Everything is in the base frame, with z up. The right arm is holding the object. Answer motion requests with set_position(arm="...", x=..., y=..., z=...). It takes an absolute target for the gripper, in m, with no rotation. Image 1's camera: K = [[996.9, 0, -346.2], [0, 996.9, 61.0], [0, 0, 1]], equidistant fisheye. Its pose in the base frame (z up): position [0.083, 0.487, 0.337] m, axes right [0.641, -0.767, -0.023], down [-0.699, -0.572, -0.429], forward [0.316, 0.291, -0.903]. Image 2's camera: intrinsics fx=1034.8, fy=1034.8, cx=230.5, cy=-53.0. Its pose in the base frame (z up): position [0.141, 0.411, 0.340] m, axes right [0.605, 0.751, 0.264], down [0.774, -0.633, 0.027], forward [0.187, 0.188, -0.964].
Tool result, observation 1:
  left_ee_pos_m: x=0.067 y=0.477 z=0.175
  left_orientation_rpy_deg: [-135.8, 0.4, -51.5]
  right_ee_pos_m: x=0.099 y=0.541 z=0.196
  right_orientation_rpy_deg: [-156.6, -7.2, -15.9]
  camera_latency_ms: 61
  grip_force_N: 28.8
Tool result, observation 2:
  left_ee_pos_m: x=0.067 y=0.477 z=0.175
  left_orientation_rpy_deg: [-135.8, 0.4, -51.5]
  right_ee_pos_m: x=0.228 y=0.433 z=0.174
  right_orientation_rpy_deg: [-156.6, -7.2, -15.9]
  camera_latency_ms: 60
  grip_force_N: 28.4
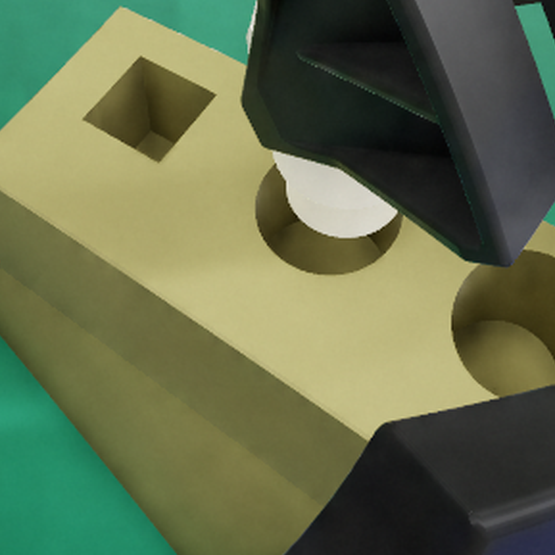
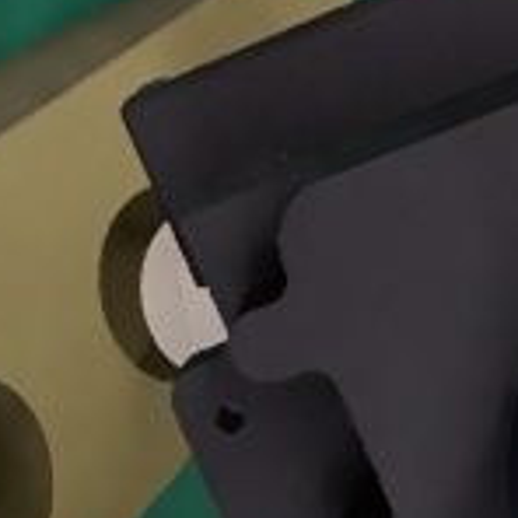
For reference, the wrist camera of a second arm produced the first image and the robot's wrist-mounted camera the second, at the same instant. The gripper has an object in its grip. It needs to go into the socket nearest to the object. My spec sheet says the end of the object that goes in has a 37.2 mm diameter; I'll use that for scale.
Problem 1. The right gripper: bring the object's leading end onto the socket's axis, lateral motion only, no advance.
set_position(arm="right", x=0.227, y=0.436, z=0.172)

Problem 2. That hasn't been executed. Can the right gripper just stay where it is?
set_position(arm="right", x=0.228, y=0.433, z=0.174)
